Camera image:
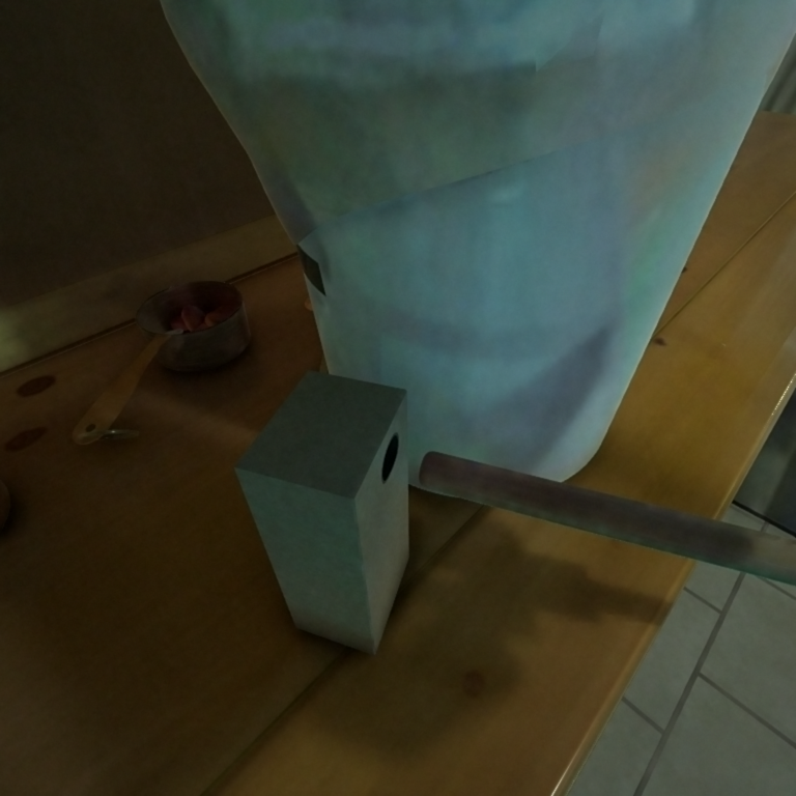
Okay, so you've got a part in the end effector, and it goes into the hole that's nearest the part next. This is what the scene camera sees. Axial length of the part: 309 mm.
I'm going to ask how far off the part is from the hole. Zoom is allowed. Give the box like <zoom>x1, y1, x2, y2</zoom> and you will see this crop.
<zoom>350, 360, 520, 530</zoom>
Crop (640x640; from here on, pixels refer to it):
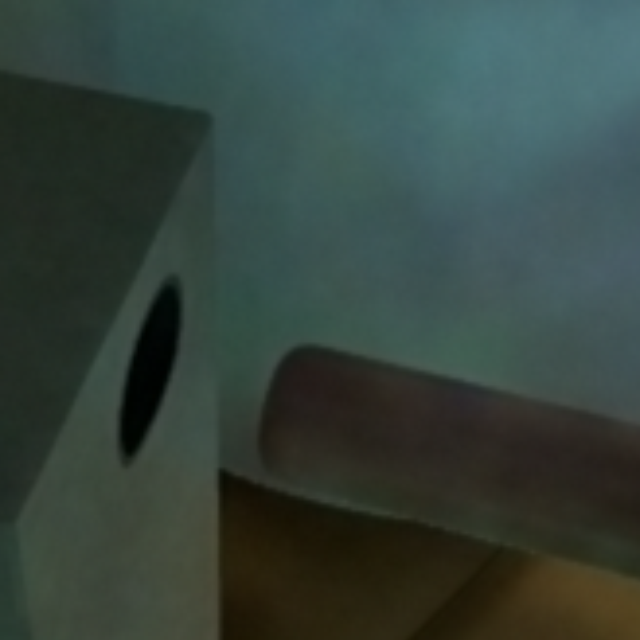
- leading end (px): (264, 405)
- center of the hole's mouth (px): (151, 370)
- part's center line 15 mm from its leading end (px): (447, 449)
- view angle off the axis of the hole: 76°
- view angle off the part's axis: 86°
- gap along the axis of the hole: 9.8 mm
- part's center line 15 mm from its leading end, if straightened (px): (447, 449)
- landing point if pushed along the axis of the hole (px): (149, 377)
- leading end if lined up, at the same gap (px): (266, 397)
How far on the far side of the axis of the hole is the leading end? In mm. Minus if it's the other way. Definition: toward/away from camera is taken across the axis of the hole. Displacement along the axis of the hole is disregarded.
-0.1
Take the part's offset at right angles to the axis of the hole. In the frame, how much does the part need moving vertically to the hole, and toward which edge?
0.6 mm, toward the top edge
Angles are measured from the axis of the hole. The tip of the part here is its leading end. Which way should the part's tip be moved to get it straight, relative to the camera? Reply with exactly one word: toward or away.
away
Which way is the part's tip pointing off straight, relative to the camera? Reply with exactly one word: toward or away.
toward
